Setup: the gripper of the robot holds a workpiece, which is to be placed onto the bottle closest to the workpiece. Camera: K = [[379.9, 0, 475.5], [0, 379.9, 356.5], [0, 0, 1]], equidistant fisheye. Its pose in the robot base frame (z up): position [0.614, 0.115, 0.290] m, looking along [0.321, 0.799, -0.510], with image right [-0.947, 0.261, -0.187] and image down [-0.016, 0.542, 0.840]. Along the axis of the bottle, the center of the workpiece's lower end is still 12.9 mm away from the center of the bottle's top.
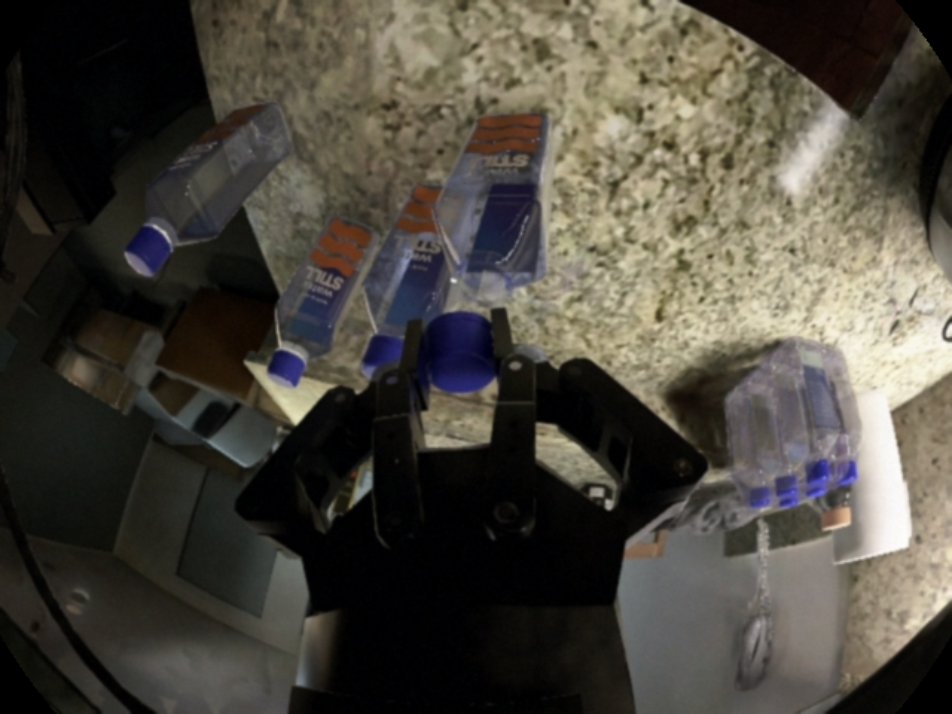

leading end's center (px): (459, 335)
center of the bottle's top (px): (473, 316)
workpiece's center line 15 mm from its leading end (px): (460, 362)
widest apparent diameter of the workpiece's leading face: 70 px
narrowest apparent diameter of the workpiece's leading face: 44 px
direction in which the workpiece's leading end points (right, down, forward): [-0.06, -0.81, 0.58]
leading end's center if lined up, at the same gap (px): (468, 338)
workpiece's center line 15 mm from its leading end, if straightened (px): (452, 363)
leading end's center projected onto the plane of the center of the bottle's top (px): (465, 312)
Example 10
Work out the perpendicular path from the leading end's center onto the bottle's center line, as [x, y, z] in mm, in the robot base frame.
[-3.3, 2.9, 0.0]
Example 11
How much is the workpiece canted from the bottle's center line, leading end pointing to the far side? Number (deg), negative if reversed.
7
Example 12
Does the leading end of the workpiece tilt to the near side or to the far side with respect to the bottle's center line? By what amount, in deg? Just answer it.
7 deg to the far side
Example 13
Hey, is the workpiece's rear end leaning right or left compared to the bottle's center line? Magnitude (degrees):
13 deg right
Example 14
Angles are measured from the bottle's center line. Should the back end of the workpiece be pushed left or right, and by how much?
Left, 13°
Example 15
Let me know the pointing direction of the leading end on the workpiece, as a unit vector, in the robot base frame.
[0.26, 0.01, -0.97]
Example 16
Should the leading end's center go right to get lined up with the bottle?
yes
